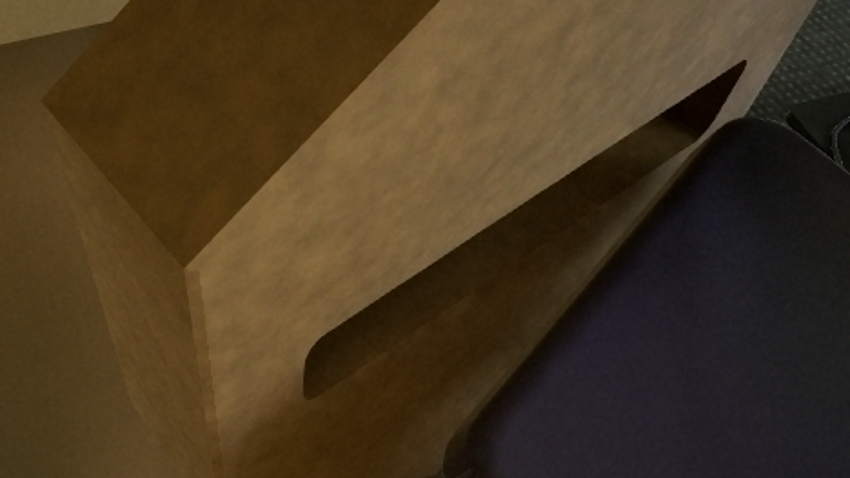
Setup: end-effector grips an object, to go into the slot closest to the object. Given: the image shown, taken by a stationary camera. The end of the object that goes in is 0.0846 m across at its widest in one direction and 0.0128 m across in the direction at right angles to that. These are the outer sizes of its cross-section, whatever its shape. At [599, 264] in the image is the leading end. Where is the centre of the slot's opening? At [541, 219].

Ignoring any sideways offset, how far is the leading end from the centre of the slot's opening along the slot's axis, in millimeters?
11 mm
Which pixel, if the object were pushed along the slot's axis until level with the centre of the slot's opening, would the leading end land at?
[538, 214]
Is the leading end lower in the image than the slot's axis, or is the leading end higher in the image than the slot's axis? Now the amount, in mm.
0 mm
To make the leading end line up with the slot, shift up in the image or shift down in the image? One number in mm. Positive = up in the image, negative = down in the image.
0
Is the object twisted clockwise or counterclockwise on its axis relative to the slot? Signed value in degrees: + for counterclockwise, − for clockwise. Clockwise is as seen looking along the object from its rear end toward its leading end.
-4
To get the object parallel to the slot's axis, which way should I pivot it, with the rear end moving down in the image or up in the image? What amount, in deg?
1° up
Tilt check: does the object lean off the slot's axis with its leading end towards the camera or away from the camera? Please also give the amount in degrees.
19° towards
